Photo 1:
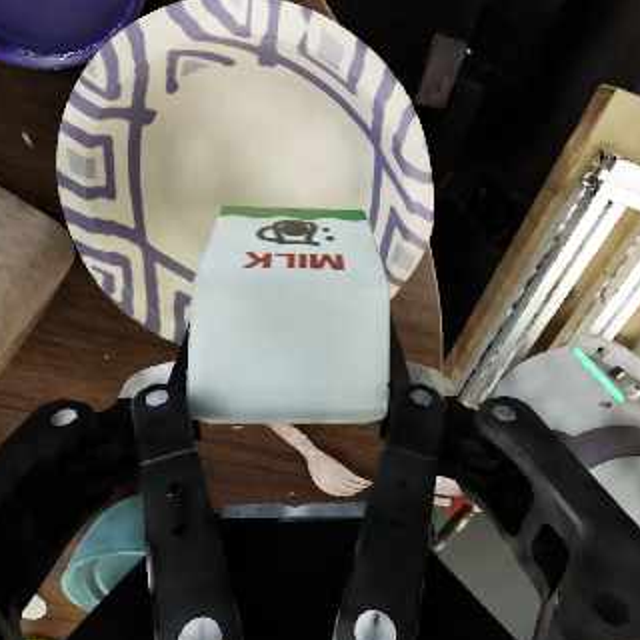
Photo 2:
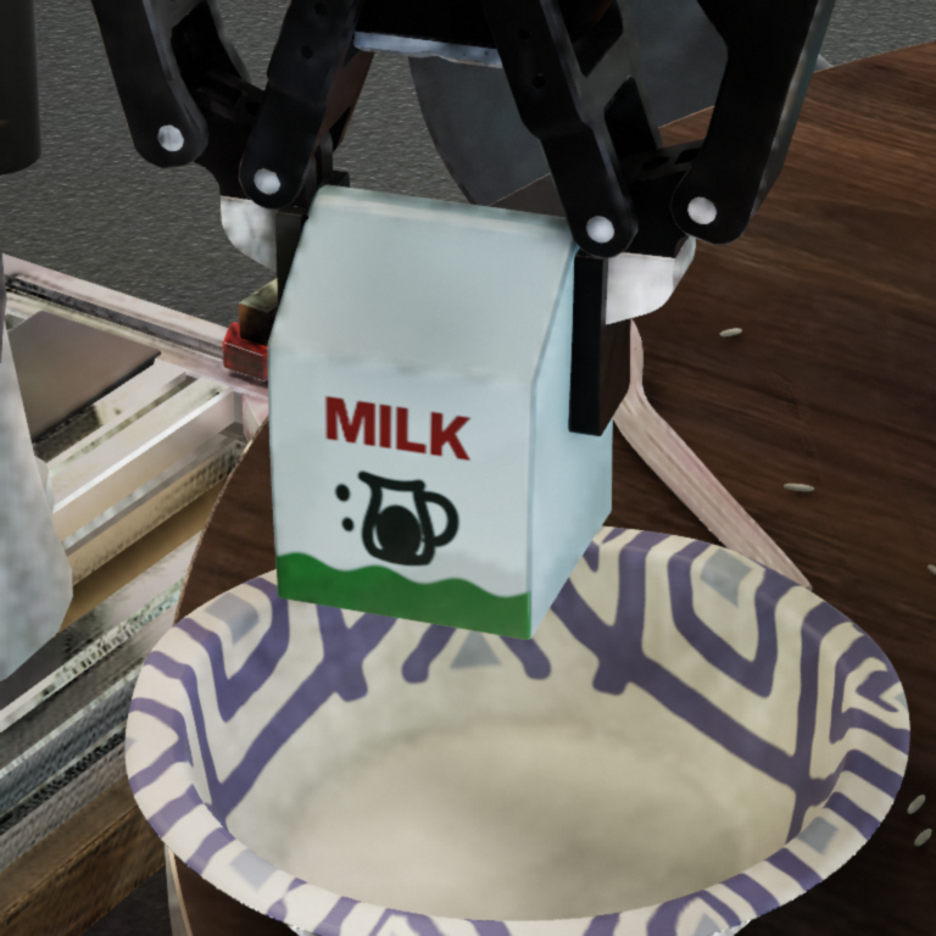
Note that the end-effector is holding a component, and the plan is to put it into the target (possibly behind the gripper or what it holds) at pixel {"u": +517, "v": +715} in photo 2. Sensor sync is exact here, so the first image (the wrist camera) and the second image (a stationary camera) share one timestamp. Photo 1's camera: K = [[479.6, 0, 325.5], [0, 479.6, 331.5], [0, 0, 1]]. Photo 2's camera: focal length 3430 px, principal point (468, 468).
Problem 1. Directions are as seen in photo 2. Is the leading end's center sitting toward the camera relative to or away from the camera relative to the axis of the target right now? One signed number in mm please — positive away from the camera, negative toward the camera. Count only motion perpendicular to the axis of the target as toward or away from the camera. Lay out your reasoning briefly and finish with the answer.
Photo 2: leading end at (446, 557), target at (517, 715)
Photo 1: leading end at (292, 269), target at (251, 219)
Let g be the gap along the axis, d the offset away from photo 2's camera, and s the offset to the right in photo 2
s ≈ -13.3 mm
In photo 2 it looks 30.1 mm out along the axis: 0.83 g + 0.56 d + 0.01 s = 30.1
In photo 1 it looks 15.0 mm out along the axis: 0.38 g + 0.79 d + 0.48 s = 15.0
Solving: g = 26.9 mm, d = 14.1 mm
=> +14.1
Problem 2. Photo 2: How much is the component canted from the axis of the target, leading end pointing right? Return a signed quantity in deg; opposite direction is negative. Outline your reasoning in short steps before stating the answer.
Leading end at (446, 557)
50 mm back along its center line: (444, 326)
If it were straight, that would be at (443, 327)
The difference has a component of 1.3 px right
At about 5.41 px/mm, that's 1.3 / 5.41 = 0.2 mm
Its rear end leans asin(0.2 / 50) = 0° that way
=> 0
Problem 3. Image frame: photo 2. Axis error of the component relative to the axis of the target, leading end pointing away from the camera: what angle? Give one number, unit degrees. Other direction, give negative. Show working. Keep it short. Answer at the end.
Leading end at (446, 557)
50 mm back along its center line: (444, 326)
If it were straight, that would be at (443, 327)
The difference has a component of 1.0 px away from the camera
At about 2.51 px/mm, that's 1.0 / 2.51 = 0.4 mm
Its rear end leans asin(0.4 / 50) = 0° that way
=> 0
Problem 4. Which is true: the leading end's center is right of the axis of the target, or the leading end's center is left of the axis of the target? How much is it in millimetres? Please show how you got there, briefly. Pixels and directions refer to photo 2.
Leading end at (446, 557), target at (517, 715)
Gap along the axis ≈ 27.2 mm
Pushed straight in, it lands at (448, 676)
Its miss has a component of 68.2 px left
Scale that way ≈ 5.15 px/mm
Offset = 68.2 / 5.15 = 13.2 mm
=> left, 13.2 mm
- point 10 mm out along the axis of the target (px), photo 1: (250, 229)
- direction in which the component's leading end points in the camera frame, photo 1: [-0.05, -0.58, 0.81]
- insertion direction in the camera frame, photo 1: [-0.06, -0.57, 0.82]
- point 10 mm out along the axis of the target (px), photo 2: (516, 671)
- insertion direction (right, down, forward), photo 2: [0.01, 0.87, 0.50]
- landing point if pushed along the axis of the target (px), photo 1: (292, 239)
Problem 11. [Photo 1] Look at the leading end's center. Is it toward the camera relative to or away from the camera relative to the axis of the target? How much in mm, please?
away, 7.1 mm
